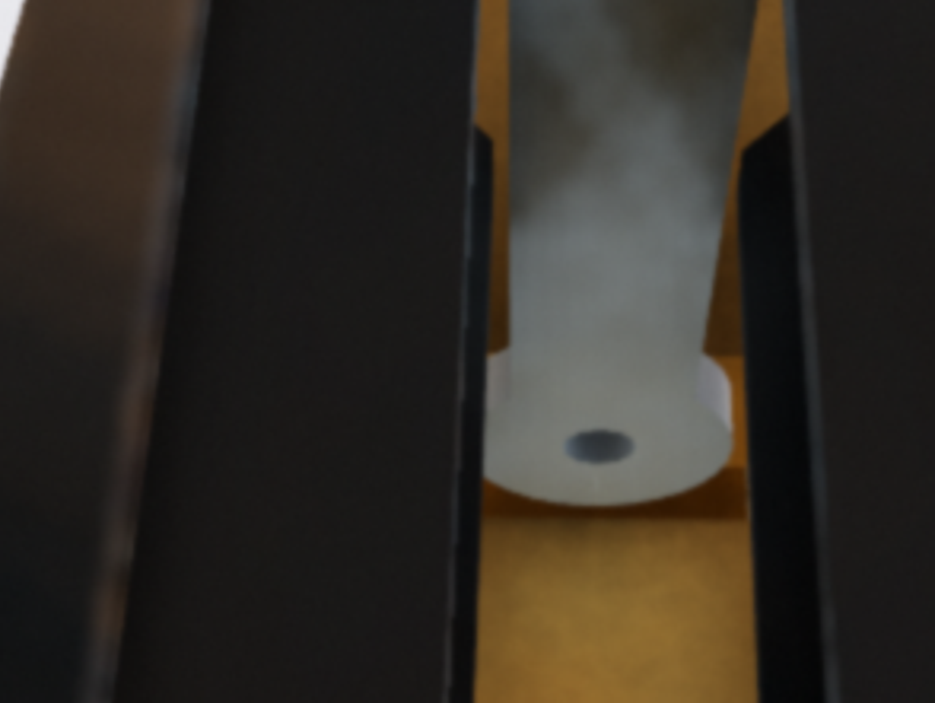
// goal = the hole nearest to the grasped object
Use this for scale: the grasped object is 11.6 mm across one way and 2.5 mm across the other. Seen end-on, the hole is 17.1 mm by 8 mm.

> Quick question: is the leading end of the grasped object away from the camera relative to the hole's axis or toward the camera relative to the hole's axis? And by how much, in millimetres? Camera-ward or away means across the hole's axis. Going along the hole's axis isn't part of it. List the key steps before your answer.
Leading end at [594, 480], hole at [595, 435]
Gap along the axis ≈ 2.3 mm
Pushed straight in, it lands at [593, 495]
Its miss has a component of 60.3 px toward the camera
Scale that way ≈ 20.66 px/mm
Offset = 60.3 / 20.66 = 2.9 mm
Answer: toward, 2.9 mm

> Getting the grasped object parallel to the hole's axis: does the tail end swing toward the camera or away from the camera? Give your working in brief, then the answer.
Leading end at [594, 480]
30 mm back along its center line: [623, 97]
If it were straight, that would be at [613, 206]
The difference has a component of 113.3 px away from the camera
At about 26.2 px/mm, that's 113.3 / 26.2 = 4.3 mm
Its tail end leans asin(4.3 / 30) = 8° that way, so its leading end points toward the camera
Answer: toward

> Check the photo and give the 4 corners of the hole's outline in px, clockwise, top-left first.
[417, 352], [774, 357], [779, 520], [409, 516]

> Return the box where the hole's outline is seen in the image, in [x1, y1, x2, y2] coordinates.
[409, 352, 779, 520]

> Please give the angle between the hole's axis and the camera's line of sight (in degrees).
19 deg

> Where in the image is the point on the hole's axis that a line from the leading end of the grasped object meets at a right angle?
[596, 419]
